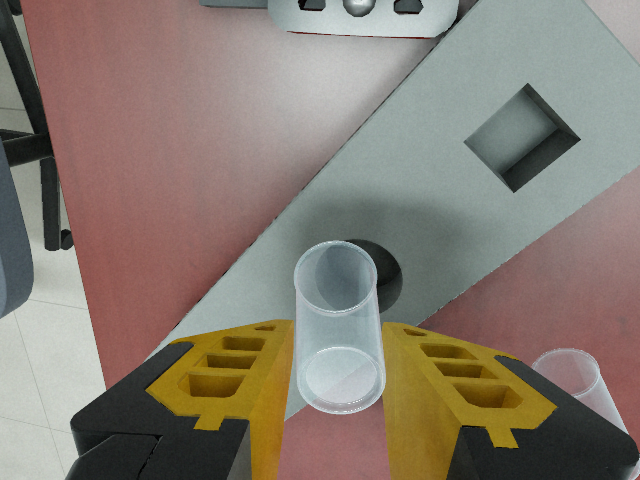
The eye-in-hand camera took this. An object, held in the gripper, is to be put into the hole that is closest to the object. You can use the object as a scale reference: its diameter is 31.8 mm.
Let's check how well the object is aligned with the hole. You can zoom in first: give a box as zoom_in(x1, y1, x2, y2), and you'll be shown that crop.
zoom_in(170, 190, 430, 450)
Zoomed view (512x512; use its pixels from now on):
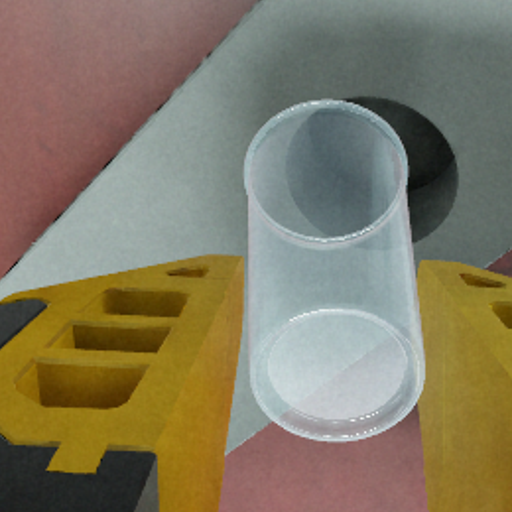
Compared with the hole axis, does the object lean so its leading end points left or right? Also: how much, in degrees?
11.5 degrees left
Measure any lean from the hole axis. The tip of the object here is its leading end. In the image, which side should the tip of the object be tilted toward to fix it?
Right
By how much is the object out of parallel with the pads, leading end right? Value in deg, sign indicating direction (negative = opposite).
-1.1
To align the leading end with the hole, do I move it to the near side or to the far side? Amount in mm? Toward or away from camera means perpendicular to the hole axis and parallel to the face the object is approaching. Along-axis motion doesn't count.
3 mm to the far side
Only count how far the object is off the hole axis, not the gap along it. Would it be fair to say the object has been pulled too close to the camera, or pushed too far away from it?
pulled
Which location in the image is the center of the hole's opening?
(370, 176)
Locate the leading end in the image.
(325, 173)
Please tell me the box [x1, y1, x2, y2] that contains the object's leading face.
[244, 99, 407, 241]
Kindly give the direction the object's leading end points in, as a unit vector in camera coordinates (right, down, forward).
[0.01, -0.41, 0.91]
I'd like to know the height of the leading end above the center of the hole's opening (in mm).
9
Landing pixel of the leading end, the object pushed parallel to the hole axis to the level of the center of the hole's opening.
(333, 152)
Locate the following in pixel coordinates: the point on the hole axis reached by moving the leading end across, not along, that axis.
(364, 198)
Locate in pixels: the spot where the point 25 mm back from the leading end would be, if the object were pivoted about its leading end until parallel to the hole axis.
(299, 244)
